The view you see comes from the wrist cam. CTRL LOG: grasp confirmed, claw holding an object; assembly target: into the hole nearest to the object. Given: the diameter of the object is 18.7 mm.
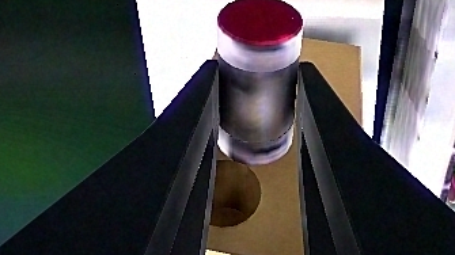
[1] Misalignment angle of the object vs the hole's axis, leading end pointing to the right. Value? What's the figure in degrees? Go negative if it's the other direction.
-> +0.9

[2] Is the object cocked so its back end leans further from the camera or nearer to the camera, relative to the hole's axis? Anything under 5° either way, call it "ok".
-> ok

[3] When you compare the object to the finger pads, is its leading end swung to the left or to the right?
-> Left
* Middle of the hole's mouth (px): x=224, y=191
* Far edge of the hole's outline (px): x=227, y=159
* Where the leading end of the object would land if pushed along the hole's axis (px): x=249, y=192
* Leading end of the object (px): x=254, y=134
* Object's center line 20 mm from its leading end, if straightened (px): x=259, y=71
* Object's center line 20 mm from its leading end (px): x=257, y=68

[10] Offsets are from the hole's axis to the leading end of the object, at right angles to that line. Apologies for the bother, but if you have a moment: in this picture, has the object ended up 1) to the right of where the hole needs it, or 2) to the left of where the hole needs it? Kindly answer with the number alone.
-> 1

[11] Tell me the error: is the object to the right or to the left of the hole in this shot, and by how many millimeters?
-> To the right, 6.6 millimeters
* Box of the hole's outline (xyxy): [187, 159, 261, 227]
